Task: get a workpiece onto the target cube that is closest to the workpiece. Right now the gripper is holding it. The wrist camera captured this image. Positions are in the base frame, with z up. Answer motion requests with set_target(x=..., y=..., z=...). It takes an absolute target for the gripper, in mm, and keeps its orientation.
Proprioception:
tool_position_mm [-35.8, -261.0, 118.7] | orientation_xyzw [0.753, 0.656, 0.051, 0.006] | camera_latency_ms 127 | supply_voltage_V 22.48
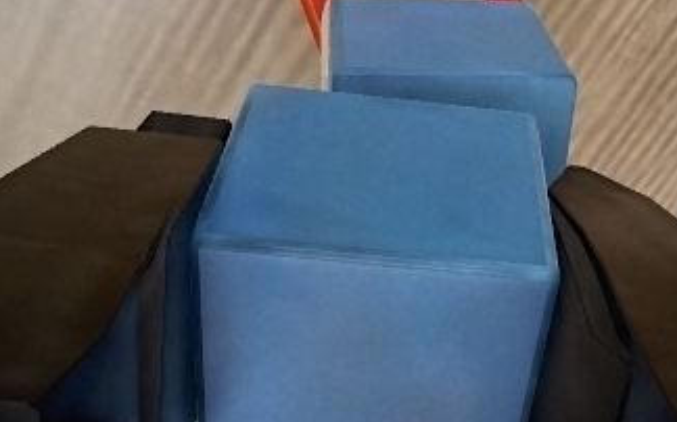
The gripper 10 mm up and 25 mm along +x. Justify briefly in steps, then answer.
Now at [-35.8, -261.0, 118.7]
Move by [25.0, 0.0, 10.0]
x: -35.8 + 25.0 = -10.8
y: -261.0 + 0.0 = -261.0
z: 118.7 + 10.0 = 128.7
Answer: set_target(x=-10.8, y=-261.0, z=128.7)
